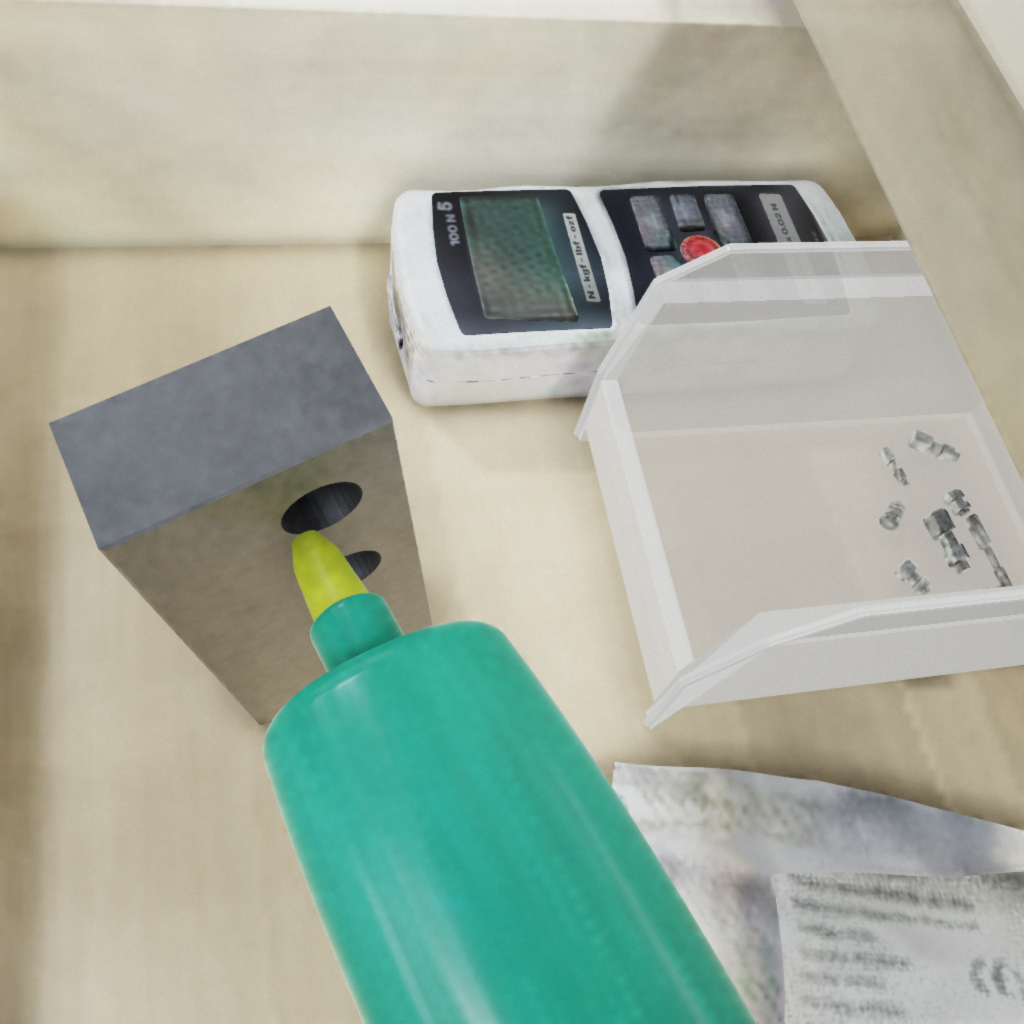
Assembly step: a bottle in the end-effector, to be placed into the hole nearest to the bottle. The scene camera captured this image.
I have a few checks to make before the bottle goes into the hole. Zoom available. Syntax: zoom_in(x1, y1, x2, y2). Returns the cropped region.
zoom_in(70, 400, 490, 820)
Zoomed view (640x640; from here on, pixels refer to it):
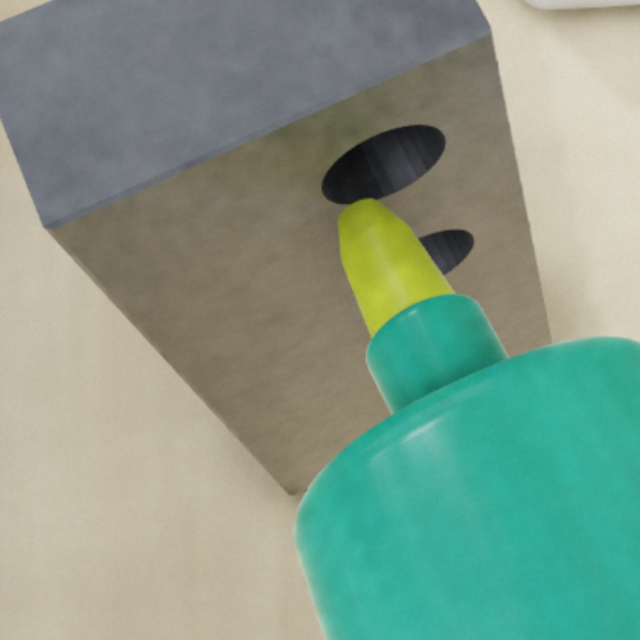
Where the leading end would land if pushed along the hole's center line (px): [348, 191]
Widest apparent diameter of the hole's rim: 135 px
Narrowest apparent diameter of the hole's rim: 60 px
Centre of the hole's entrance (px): [384, 165]

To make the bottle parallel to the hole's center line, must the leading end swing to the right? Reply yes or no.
Yes

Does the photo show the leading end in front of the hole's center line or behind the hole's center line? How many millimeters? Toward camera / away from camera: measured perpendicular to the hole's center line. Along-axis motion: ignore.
Behind, 2 mm

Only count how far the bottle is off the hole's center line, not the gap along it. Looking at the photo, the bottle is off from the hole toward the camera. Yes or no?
No
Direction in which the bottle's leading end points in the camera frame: [-0.49, -0.75, 0.44]
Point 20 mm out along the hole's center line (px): [458, 313]
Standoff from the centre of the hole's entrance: 3 mm

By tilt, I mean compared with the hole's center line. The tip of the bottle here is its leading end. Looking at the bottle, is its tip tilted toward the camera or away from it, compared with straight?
away
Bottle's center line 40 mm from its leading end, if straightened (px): [510, 524]
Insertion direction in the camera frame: [-0.47, -0.80, 0.37]
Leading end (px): [358, 211]
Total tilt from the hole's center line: 5°
